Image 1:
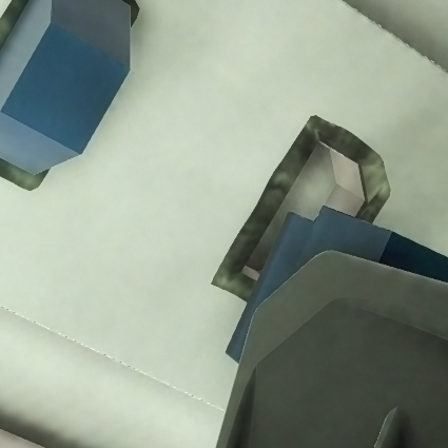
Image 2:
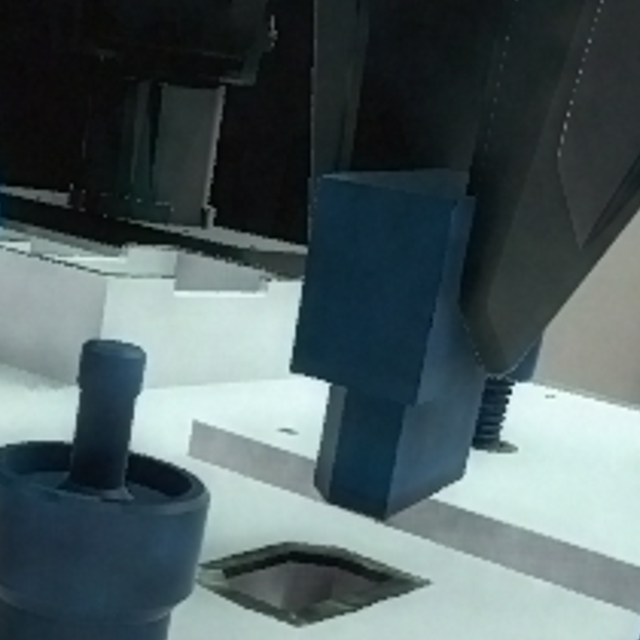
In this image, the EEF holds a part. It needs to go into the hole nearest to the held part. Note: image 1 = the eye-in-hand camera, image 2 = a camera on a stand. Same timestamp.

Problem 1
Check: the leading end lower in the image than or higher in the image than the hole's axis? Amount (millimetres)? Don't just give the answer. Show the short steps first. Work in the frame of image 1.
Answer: Leading end at [289, 295], hole at [312, 225]
Gap along the axis ≈ 8.5 mm
Pushed straight in, it lands at [265, 273]
Its miss has a component of 43.4 px toward the bottom of the picture
Scale that way ≈ 7.94 px/mm
Offset = 43.4 / 7.94 = 5.5 mm
=> lower, 5.5 mm

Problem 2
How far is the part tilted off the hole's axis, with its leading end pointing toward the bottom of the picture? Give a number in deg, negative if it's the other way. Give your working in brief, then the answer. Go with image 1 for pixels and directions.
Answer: Leading end at [289, 295]
10 mm back along its center line: [324, 316]
If it were straight, that would be at [321, 324]
The difference has a component of 7.9 px toward the top of the picture
At about 8.87 px/mm, that's 7.9 / 8.87 = 0.9 mm
Its tail end leans asin(0.9 / 10) = 5° that way, so its leading end points toward the bottom of the picture
=> 5

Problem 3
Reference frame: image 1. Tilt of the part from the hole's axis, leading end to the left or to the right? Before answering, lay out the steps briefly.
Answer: Leading end at [289, 295]
10 mm back along its center line: [324, 316]
If it were straight, that would be at [321, 324]
The difference has a component of 3.4 px to the right
At about 8.86 px/mm, that's 3.4 / 8.86 = 0.4 mm
Its tail end leans asin(0.4 / 10) = 2° that way, so its leading end points to the left
=> left

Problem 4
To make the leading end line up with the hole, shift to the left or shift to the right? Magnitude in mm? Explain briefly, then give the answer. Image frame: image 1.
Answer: Leading end at [289, 295], hole at [312, 225]
Gap along the axis ≈ 8.5 mm
Pushed straight in, it lands at [265, 273]
Its miss has a component of 46.9 px to the left
Scale that way ≈ 7.86 px/mm
Offset = 46.9 / 7.86 = 6.0 mm
=> right, 6.0 mm
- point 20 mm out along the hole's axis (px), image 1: [379, 274]
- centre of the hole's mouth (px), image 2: [301, 576]
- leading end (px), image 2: [382, 484]
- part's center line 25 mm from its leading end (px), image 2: [437, 204]
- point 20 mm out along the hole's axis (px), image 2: [346, 359]
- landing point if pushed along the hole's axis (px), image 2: [363, 570]
